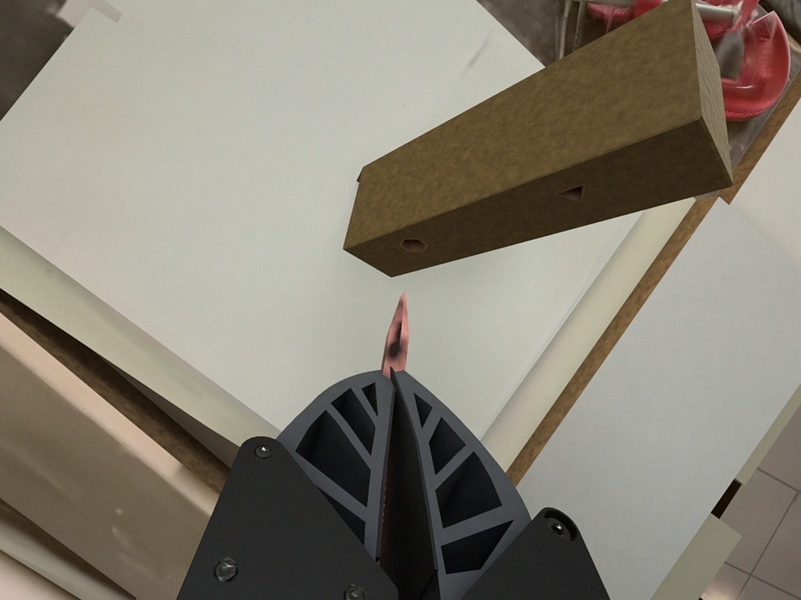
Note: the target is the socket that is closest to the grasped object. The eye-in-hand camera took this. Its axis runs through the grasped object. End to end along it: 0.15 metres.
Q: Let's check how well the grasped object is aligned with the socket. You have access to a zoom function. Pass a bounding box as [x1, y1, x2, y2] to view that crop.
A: [310, 190, 500, 380]
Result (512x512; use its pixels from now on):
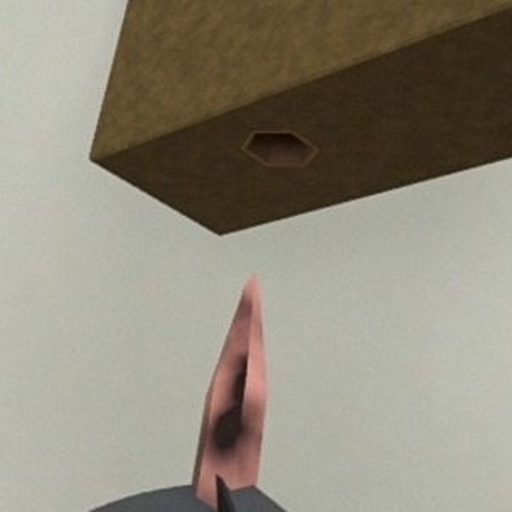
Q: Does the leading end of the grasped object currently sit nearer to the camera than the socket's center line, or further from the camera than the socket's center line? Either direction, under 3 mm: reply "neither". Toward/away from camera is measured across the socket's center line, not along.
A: neither
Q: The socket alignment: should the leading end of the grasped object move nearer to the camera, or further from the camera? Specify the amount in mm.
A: 2.1 mm further
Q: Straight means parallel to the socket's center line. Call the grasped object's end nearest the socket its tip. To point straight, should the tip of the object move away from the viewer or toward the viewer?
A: toward
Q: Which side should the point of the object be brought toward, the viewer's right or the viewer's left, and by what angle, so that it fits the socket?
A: The viewer's right, 2°
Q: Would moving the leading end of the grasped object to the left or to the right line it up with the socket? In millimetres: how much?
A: 0.3 mm right
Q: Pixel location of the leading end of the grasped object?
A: (254, 271)
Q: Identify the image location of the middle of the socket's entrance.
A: (279, 149)
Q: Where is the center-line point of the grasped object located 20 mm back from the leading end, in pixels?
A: (236, 395)
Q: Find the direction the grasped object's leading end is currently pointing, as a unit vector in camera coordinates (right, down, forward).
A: [0.11, -0.72, 0.69]
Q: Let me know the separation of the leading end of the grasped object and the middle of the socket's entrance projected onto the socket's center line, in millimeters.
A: 18.7
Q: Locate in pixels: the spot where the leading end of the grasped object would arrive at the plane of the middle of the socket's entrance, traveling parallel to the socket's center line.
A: (278, 140)
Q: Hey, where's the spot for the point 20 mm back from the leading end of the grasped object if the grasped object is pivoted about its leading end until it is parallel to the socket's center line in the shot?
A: (225, 424)
